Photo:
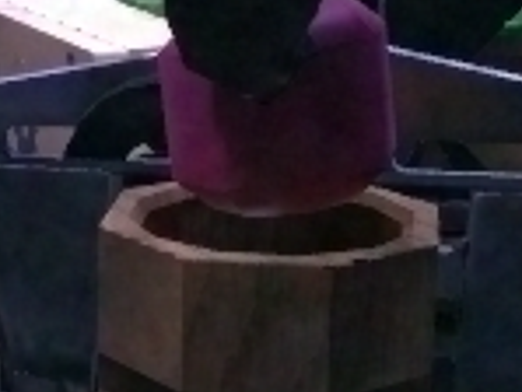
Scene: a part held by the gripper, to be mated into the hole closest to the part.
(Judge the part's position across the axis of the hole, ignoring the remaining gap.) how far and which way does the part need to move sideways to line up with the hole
1.9 mm left
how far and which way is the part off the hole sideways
1.9 mm right
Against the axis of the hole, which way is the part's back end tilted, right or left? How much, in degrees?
left, 7.1 degrees
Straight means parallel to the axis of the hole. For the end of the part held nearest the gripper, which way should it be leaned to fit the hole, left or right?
right
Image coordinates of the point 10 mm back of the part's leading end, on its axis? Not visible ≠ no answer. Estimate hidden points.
(280, 120)
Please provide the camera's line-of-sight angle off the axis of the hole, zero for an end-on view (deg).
74.9 degrees
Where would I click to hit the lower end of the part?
(288, 197)
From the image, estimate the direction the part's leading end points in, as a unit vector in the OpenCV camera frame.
[0.12, 0.97, 0.23]
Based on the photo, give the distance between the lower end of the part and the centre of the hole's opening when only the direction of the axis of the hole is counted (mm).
2.7 mm
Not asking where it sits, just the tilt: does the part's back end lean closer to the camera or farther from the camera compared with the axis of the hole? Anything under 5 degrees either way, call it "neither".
neither
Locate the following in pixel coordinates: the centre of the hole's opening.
(273, 215)
